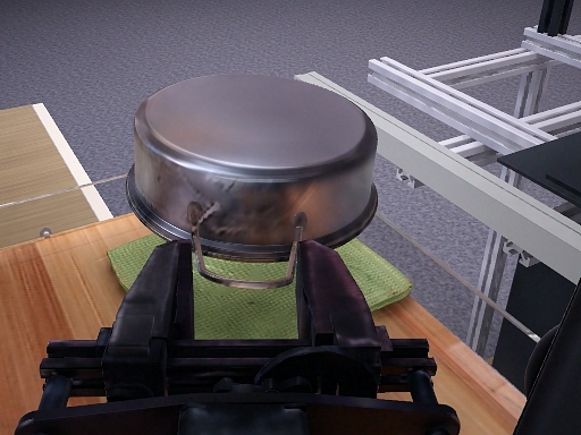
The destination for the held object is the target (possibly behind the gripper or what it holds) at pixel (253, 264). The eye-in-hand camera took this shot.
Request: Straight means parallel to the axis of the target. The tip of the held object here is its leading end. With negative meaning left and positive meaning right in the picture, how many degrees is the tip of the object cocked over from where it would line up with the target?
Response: -5°
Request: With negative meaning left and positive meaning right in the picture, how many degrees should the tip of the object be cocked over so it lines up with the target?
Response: 5°
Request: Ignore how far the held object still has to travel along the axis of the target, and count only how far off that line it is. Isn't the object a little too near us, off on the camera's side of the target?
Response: Yes
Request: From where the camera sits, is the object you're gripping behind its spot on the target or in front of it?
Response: In front
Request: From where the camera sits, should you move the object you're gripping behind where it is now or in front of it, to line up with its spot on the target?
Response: Behind
